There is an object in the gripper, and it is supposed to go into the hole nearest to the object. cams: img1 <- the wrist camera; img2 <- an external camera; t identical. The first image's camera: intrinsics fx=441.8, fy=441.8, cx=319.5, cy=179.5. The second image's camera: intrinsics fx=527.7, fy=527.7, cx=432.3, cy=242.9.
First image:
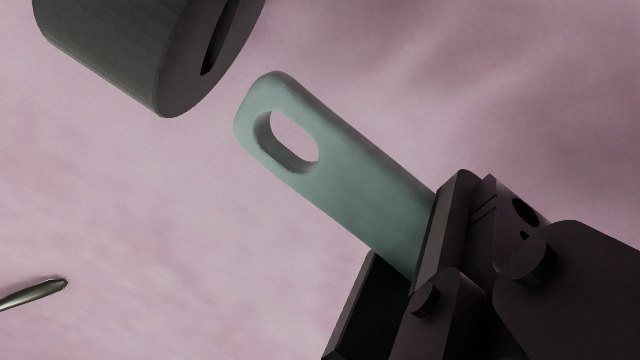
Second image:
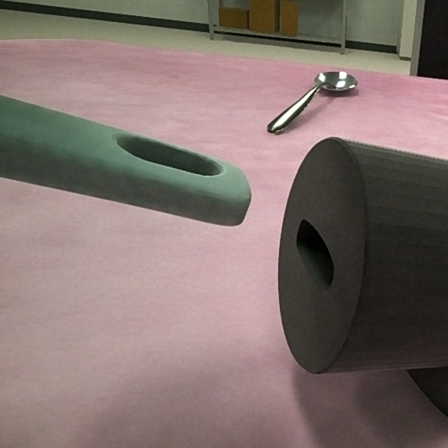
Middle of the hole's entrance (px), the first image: [219, 35]
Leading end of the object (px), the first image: [246, 100]
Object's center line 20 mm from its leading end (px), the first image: [312, 153]
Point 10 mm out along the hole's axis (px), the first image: [254, 59]
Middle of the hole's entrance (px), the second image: [313, 253]
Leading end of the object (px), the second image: [244, 195]
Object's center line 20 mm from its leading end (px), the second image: [128, 164]
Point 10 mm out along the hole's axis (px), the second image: [264, 250]
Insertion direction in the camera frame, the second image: [0.83, 0.08, 0.55]
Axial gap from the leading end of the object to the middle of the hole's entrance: 14.5 mm
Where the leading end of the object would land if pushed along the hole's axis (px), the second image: [316, 204]
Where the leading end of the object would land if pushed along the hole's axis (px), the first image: [193, 65]
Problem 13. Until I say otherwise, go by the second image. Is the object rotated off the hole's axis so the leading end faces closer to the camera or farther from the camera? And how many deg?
4 degrees farther
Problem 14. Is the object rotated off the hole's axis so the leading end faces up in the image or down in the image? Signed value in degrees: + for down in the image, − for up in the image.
8
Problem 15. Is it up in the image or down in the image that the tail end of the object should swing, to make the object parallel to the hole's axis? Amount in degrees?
8 degrees down
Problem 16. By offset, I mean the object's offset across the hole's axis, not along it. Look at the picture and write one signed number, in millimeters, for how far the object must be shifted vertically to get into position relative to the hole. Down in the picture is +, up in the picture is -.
+10.2 mm
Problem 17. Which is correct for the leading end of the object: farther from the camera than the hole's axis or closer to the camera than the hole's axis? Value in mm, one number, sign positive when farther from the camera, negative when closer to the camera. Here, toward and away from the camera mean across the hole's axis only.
1.3
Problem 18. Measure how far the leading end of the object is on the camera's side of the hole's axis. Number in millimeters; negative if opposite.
-1.3
